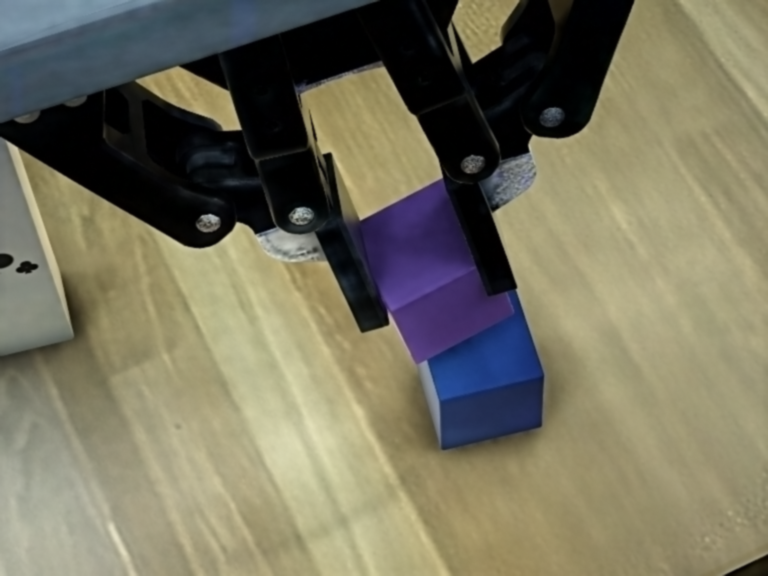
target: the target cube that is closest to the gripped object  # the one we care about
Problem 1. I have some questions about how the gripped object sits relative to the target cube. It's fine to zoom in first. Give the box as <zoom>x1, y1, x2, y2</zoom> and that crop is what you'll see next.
<zoom>240, 160, 580, 500</zoom>
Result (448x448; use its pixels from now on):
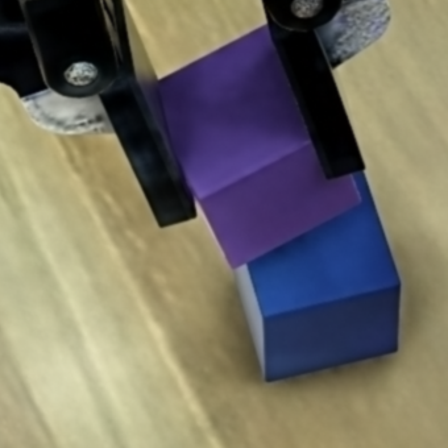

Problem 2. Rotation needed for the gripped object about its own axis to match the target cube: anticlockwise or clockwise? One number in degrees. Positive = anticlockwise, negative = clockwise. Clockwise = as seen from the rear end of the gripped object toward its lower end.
-10

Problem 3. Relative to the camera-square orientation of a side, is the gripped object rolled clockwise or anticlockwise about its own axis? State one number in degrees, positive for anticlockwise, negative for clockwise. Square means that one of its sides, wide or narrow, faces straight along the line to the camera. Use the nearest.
5

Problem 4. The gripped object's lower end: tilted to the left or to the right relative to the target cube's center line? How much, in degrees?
Right, 11 deg

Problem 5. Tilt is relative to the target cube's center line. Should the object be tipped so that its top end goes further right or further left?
right

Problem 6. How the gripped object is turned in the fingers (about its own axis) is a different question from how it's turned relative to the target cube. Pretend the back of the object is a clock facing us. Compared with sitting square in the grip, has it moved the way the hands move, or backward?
It has moved backward, 13°.

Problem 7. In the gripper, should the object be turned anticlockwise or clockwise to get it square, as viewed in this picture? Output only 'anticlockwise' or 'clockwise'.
clockwise

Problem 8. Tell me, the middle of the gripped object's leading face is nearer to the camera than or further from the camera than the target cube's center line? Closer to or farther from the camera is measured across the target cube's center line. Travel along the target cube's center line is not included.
Further

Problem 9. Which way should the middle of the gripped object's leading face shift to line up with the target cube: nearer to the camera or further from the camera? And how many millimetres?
Nearer, 3.7 mm

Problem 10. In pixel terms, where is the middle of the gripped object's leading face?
(267, 183)

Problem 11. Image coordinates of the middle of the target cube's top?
(313, 241)

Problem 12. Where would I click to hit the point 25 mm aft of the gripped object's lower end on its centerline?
(235, 110)

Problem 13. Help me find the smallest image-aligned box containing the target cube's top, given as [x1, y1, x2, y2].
[226, 166, 403, 318]

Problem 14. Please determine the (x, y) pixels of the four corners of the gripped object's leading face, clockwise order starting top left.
(174, 163), (301, 97), (363, 203), (232, 272)

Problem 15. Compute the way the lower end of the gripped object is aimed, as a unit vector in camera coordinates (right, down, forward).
[0.24, 0.50, 0.84]

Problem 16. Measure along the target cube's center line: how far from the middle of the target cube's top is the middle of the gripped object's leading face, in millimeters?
14.0 mm

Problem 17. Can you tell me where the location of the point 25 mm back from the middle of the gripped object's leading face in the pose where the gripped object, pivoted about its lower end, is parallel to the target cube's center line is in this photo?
(264, 104)

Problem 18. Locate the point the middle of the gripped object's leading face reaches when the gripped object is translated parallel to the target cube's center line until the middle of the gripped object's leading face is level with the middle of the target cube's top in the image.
(269, 224)
